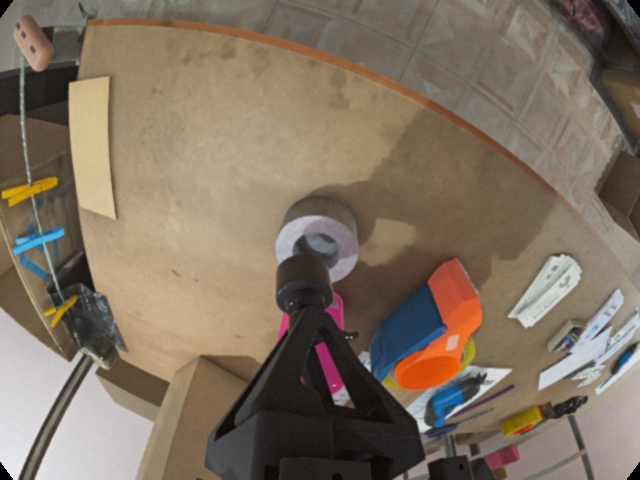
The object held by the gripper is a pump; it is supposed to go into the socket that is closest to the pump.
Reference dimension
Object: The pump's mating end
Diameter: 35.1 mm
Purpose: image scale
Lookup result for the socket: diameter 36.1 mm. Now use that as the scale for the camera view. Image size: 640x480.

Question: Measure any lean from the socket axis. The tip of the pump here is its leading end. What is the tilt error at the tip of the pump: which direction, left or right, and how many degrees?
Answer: Left, 10°
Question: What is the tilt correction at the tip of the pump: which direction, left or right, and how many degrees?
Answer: Right, 10°
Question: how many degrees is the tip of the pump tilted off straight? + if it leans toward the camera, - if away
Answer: +3°
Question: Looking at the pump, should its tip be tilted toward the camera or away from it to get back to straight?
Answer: away
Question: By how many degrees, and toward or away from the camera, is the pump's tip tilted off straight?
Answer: 3 degrees, toward the camera.
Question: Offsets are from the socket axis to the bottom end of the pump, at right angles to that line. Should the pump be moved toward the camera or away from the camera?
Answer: away from the camera
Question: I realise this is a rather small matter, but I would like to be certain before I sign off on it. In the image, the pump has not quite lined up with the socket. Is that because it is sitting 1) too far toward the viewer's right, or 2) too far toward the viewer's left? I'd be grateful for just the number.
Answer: 2
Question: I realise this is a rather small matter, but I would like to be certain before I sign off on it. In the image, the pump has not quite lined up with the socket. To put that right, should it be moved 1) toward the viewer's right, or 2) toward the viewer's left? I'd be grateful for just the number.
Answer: 1
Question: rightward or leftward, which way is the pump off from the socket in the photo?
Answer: leftward
